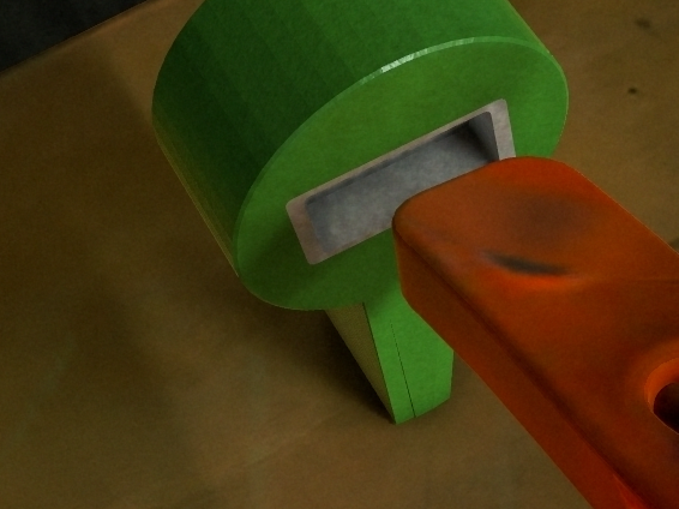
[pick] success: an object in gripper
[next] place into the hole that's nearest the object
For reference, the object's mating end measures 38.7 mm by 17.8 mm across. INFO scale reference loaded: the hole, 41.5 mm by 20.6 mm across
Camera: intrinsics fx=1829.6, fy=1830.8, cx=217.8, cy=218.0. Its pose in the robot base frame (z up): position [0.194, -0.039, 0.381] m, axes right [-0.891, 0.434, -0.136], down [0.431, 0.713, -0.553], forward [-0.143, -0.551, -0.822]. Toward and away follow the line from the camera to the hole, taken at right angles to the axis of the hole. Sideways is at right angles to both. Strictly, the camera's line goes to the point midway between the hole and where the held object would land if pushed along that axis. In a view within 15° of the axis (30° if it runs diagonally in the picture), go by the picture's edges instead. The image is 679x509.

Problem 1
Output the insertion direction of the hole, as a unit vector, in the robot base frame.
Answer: [0.00, -1.00, 0.00]

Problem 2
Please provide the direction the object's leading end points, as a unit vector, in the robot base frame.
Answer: [0.08, -0.97, -0.22]

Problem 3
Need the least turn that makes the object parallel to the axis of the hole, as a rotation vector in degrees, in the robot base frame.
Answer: [-13, 0, -4]

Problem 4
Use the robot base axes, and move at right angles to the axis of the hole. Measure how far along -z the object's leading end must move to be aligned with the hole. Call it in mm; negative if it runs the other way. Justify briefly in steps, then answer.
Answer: Move right ≈ -5.7 mm, along [-0.96, 0.00, 0.29]
Move to the far side ≈ 8.7 mm, along [-0.29, 0.00, -0.96]
z: -5.7 × 0.29 + 8.7 × -0.96 = -10.0 mm
Answer: 10.0

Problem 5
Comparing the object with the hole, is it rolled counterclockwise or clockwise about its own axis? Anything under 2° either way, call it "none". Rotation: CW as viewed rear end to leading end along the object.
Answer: clockwise

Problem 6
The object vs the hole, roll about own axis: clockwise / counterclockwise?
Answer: clockwise

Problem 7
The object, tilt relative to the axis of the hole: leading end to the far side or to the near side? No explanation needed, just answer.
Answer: far side

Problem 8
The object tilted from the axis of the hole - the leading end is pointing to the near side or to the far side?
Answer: far side

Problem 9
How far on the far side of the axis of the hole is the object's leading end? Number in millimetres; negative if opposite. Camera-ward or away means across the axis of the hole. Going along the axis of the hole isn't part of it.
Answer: -8.7

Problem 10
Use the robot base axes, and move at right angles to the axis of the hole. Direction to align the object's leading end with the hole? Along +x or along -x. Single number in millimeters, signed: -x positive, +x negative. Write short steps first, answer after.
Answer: Move right ≈ -5.7 mm, along [-0.96, 0.00, 0.29]
Move to the far side ≈ 8.7 mm, along [-0.29, 0.00, -0.96]
x: -5.7 × -0.96 + 8.7 × -0.29 = 2.9 mm
Answer: -2.9

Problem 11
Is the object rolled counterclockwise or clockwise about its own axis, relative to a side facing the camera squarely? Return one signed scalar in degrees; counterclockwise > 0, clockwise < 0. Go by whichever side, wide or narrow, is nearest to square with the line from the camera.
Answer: -34
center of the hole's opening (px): [405, 183]
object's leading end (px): [460, 208]
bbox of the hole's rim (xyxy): [304, 111, 499, 252]
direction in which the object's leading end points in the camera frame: [-0.46, -0.54, 0.71]
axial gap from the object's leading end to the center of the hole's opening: 16.3 mm
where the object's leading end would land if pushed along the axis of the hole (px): [416, 146]
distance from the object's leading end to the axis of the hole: 10.4 mm
